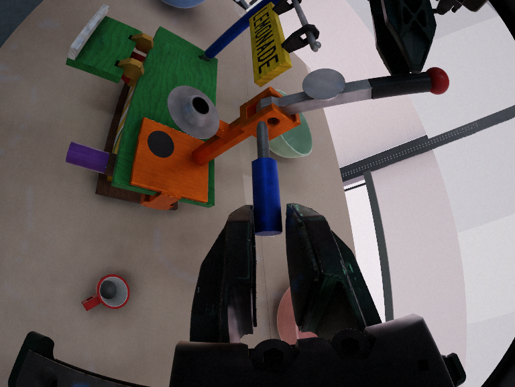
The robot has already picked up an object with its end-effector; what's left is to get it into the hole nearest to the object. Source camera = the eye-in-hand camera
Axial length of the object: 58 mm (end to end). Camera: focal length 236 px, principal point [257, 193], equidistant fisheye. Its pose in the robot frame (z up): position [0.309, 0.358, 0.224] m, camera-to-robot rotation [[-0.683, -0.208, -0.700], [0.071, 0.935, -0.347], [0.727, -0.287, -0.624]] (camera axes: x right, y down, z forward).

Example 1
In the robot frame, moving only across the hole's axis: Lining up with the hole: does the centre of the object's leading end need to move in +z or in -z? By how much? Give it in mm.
-z, 0.7 mm
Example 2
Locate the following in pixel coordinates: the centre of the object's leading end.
[261, 122]
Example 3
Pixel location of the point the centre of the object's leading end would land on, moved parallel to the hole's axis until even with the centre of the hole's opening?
[260, 112]
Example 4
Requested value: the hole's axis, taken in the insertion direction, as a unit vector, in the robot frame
[0.00, -1.00, 0.02]
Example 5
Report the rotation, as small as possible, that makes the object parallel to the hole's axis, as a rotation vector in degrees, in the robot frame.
[0, 0, 1]
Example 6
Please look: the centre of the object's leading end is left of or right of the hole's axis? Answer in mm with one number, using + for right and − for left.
-6.3
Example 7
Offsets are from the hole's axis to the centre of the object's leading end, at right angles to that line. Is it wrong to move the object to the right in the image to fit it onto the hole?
No
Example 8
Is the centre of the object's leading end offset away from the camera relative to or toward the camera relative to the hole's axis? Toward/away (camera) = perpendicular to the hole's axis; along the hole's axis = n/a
toward
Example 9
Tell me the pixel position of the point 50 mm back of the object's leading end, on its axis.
[267, 215]
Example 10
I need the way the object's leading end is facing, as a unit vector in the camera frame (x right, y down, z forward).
[-0.04, -0.94, 0.34]
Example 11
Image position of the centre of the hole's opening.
[272, 121]
